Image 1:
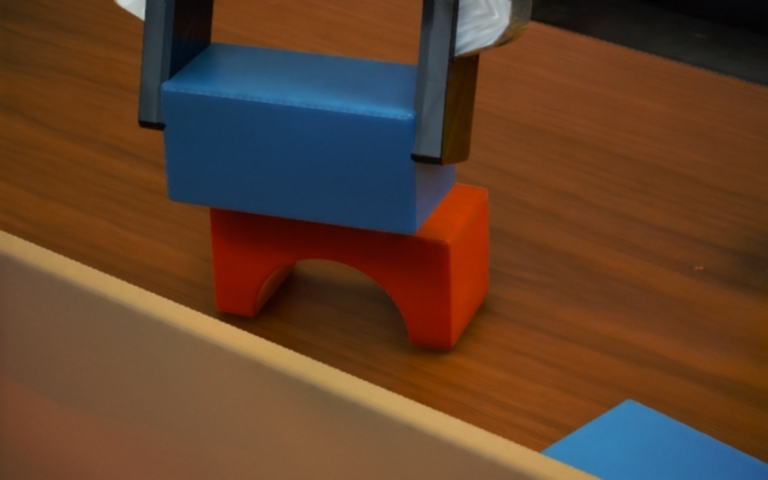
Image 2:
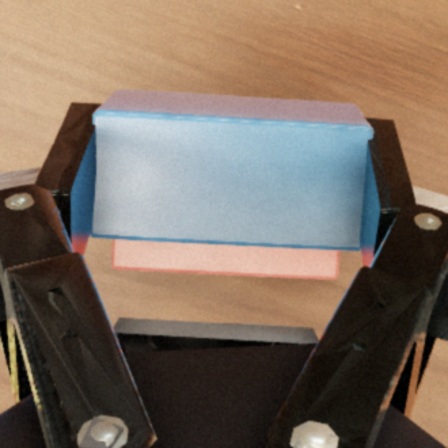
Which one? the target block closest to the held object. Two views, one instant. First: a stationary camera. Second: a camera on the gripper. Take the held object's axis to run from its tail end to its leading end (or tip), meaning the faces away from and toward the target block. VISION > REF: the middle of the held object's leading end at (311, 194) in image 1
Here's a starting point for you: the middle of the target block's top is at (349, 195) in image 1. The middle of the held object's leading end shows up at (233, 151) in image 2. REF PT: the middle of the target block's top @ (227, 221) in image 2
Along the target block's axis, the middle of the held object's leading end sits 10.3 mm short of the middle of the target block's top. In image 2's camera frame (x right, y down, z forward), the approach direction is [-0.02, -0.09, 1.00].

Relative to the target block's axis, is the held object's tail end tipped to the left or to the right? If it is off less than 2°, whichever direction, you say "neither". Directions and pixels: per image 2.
neither
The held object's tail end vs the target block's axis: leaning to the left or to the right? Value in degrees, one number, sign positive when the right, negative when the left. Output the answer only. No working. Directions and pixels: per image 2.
1
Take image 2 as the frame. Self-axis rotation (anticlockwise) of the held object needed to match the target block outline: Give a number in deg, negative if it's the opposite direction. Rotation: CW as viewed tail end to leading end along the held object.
1
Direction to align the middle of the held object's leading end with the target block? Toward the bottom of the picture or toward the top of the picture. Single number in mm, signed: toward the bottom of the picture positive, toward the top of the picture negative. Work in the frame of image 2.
20.7
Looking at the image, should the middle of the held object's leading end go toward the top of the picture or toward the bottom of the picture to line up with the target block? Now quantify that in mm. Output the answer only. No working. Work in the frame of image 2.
Down, 20.7 mm
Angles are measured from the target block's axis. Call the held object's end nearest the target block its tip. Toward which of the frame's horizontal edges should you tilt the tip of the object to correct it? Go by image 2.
Toward the bottom edge
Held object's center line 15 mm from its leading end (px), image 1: (309, 133)
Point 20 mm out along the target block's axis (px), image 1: (347, 118)
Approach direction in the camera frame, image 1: [0.01, 0.88, 0.47]
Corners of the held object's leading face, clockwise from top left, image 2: (113, 87), (358, 102), (349, 213), (108, 200)
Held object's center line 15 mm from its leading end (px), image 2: (232, 166)
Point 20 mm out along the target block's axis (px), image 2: (222, 245)
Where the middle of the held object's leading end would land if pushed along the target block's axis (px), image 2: (235, 143)
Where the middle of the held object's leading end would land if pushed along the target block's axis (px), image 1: (313, 234)
